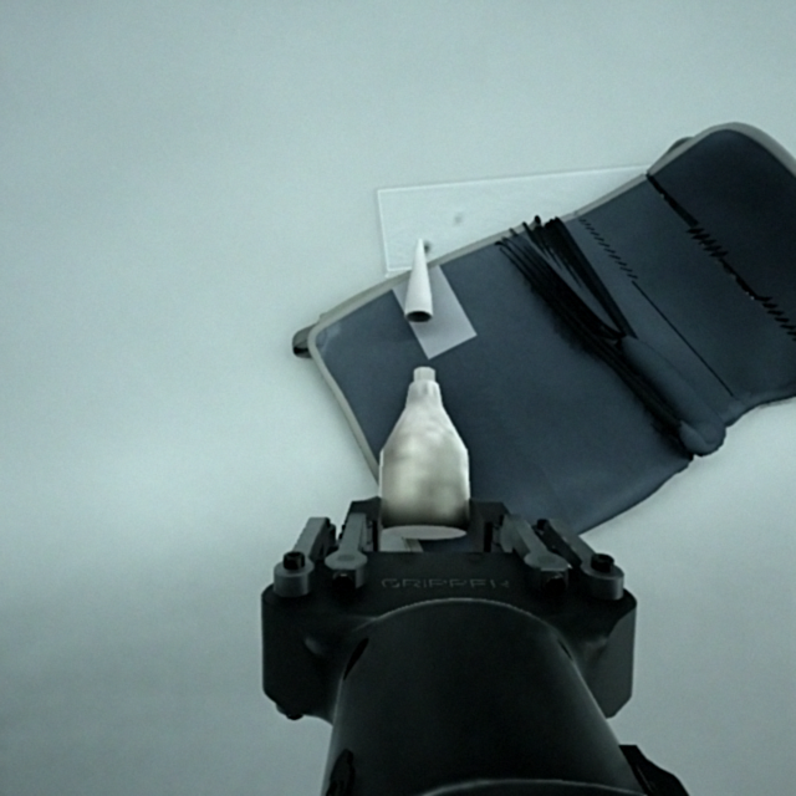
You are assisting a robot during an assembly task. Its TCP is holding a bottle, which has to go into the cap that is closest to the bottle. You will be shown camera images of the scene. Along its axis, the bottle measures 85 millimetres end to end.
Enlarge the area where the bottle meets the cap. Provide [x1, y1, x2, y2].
[320, 280, 530, 490]
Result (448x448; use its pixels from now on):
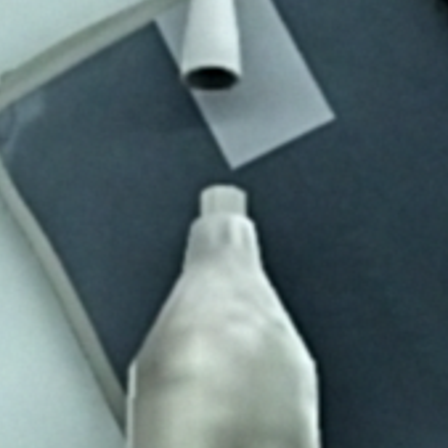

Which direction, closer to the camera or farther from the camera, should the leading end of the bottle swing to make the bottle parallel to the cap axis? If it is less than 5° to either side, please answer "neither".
Closer

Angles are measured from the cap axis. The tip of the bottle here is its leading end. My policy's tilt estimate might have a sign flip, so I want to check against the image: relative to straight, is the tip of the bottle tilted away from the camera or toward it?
The tip is tilted away from the camera.

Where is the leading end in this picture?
(222, 196)

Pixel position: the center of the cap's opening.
(211, 79)

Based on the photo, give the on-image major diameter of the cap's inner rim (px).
50 px

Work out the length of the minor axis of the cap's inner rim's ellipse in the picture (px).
23 px

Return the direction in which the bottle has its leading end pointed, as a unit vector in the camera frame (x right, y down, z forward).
[0.03, -0.90, 0.43]

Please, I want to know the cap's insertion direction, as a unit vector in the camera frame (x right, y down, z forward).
[0.03, -0.96, 0.29]

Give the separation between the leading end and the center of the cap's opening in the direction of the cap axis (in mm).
33.1 mm

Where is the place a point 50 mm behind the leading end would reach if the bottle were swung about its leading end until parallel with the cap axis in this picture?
(220, 391)
